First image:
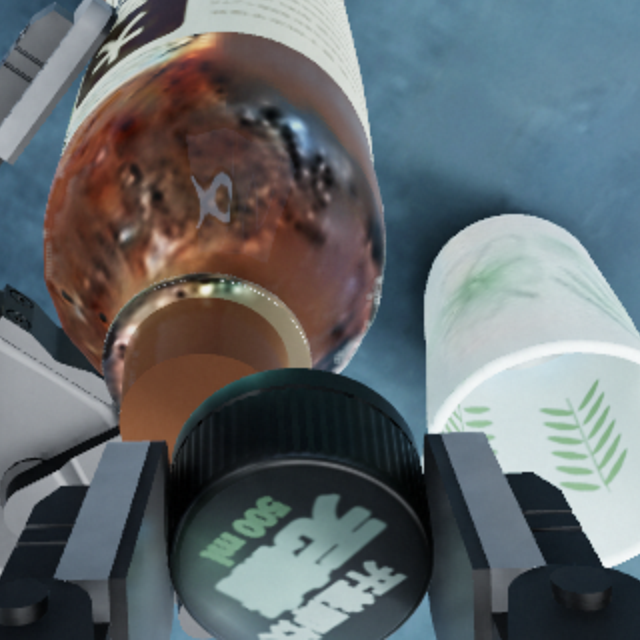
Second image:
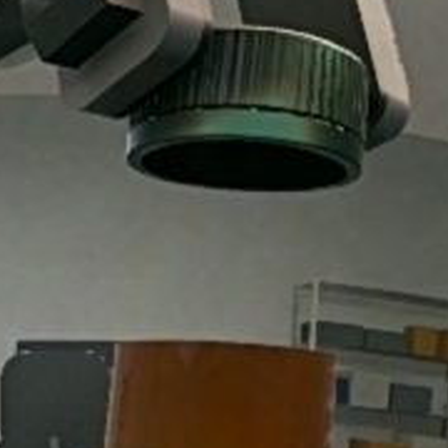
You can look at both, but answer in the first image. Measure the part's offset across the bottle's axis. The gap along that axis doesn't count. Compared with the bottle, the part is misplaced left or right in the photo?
Right
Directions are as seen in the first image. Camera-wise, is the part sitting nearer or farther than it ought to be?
nearer
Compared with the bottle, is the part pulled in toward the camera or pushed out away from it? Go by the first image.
Pulled in
